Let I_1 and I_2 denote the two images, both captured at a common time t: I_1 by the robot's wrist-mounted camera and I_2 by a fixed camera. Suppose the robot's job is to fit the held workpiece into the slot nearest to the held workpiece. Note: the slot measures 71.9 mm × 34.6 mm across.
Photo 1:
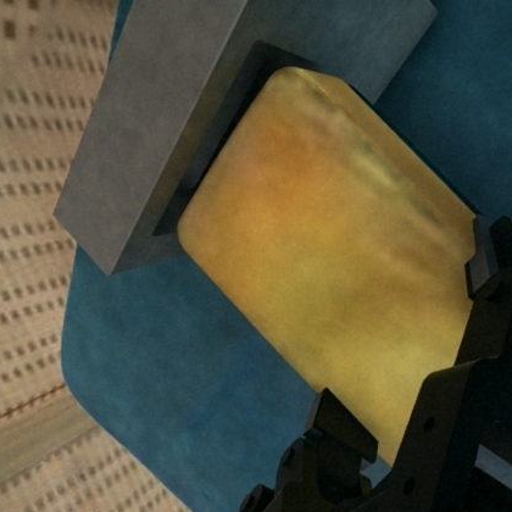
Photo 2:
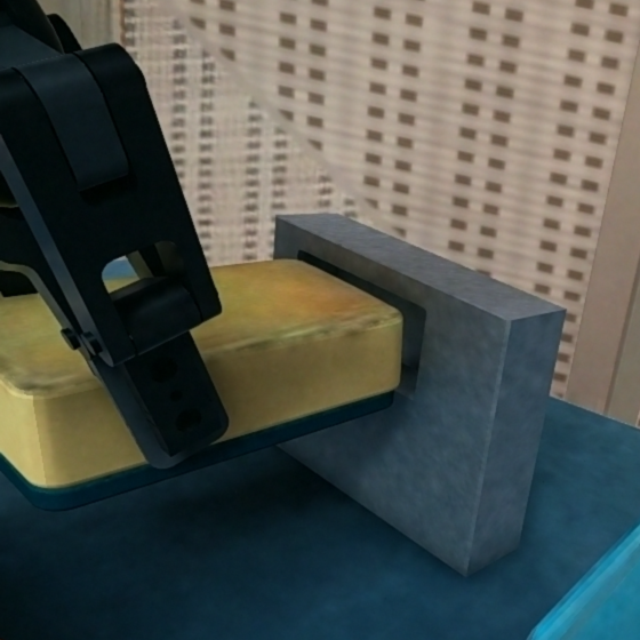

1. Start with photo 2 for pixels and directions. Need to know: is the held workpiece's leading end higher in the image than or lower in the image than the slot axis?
Lower
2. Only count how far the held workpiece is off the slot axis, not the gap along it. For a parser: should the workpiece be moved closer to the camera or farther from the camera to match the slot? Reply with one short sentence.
It should be moved farther from the camera.
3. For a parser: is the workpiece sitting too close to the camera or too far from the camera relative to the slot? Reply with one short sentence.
It is too close to the camera.
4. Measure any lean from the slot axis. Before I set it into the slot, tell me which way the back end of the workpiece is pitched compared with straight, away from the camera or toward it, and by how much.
Away from the camera by 4°
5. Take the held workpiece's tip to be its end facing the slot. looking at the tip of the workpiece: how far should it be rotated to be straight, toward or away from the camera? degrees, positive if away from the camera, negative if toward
+4°
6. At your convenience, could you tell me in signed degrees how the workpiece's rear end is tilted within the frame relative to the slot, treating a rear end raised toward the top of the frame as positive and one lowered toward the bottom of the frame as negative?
-2°
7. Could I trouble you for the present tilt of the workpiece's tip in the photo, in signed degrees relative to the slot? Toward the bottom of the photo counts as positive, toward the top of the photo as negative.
-2°
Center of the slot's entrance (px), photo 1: (237, 151)
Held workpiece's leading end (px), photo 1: (250, 151)
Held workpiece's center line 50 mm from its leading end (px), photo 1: (359, 264)
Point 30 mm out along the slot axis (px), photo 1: (300, 215)
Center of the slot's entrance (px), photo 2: (353, 321)
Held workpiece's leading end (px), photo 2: (349, 325)
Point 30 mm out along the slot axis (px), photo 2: (280, 333)
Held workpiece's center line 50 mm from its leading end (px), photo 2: (212, 354)
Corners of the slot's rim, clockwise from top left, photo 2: (297, 248), (427, 309), (414, 401), (291, 332)
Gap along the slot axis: 4.5 mm
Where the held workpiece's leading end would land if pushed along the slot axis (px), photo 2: (359, 324)
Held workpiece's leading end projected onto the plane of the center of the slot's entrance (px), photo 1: (241, 142)
